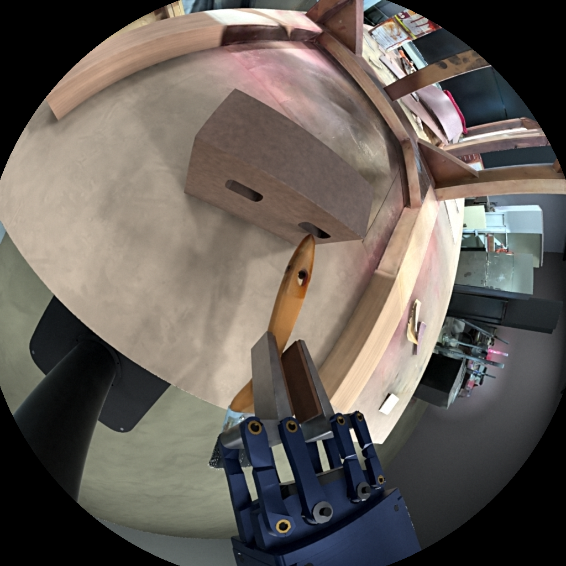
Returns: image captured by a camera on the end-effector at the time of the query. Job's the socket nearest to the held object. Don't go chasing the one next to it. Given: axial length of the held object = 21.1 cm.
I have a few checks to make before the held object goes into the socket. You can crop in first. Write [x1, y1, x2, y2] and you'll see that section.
[250, 190, 400, 340]
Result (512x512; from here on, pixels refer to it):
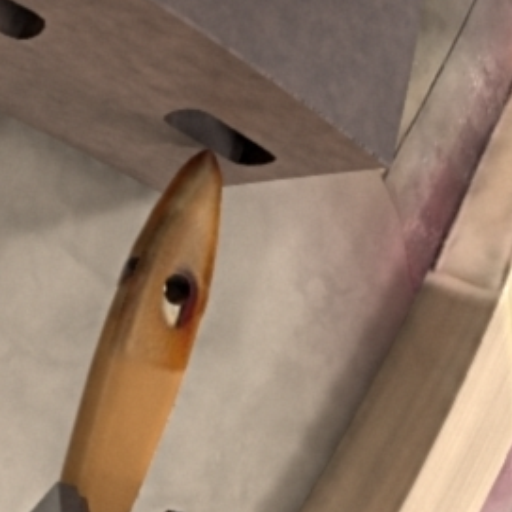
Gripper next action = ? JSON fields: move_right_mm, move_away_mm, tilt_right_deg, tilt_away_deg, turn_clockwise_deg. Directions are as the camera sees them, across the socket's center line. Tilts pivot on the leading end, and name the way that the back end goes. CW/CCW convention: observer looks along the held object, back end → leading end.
{"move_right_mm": 1.6, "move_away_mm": -6.9, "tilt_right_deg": 0, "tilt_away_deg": 0, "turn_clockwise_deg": 0}
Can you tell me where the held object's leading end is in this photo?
(208, 150)
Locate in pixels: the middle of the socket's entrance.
(220, 138)
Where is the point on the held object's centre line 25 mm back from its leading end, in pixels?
(174, 257)
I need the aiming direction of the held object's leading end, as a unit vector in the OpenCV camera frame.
[0.32, -0.94, 0.10]
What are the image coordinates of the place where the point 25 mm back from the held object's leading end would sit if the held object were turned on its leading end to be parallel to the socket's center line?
(174, 257)
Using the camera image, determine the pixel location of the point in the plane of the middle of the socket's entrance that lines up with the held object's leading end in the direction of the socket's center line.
(209, 147)
